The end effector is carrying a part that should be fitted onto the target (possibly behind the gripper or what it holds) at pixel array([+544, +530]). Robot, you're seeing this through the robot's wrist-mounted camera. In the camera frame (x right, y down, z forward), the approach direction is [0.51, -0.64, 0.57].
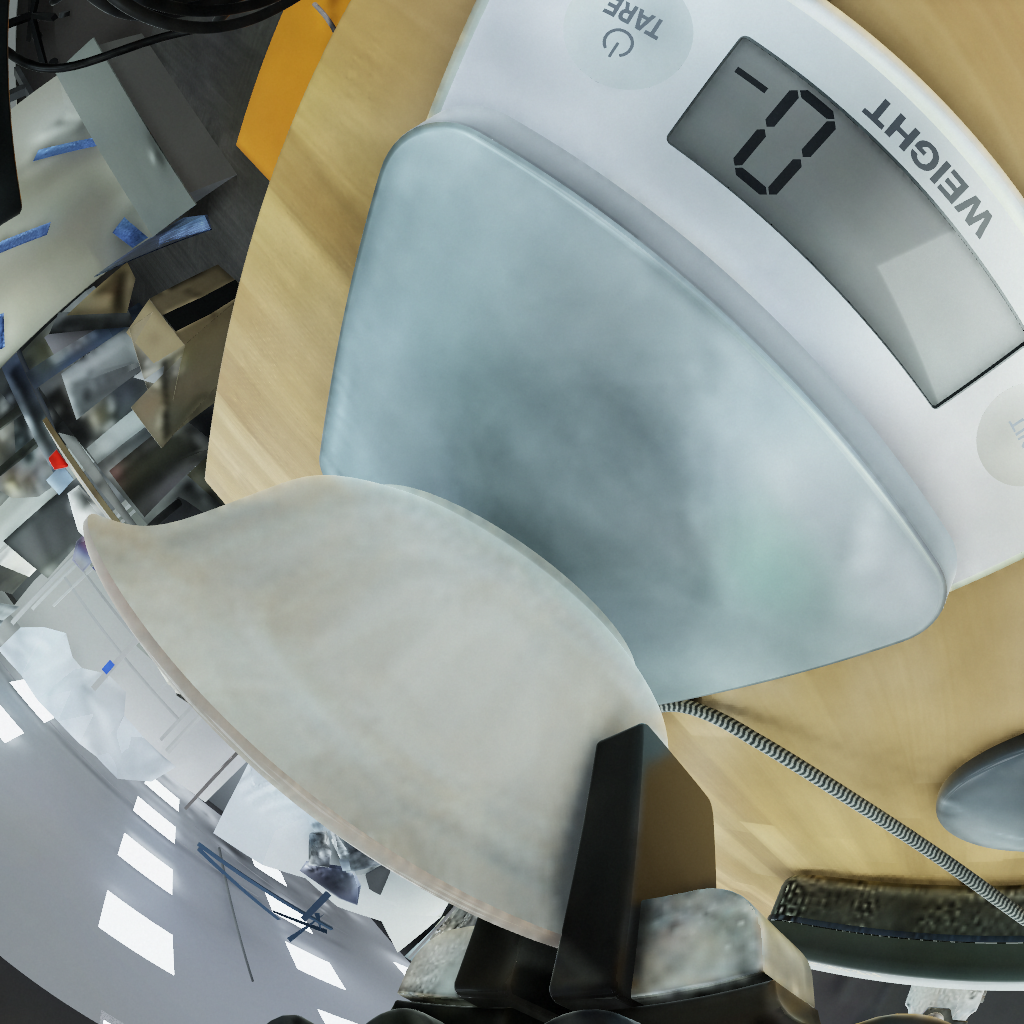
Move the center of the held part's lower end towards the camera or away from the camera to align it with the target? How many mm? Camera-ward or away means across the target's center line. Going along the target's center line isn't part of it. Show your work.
Leading end at (488, 603), target at (544, 530)
Gap along the axis ≈ 21.9 mm
Pushed straight on, it lands at (531, 545)
Its miss has a component of 19.8 px away from the camera
Scale that way ≈ 2.1 px/mm
Offset = 19.8 / 2.1 = 9.4 mm
So: 9.4 mm towards
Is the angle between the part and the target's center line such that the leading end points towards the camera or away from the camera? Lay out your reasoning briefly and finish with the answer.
If it were straight, the part would be seen about 65° from end-on
It's seen about 73° from end-on
Its tail end leans 73 - 65 = 8° away from the camera, so its leading end points towards the camera
So: towards
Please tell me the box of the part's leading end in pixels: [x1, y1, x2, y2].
[360, 481, 638, 695]
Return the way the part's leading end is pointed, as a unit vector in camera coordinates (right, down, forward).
[0.54, -0.70, 0.46]
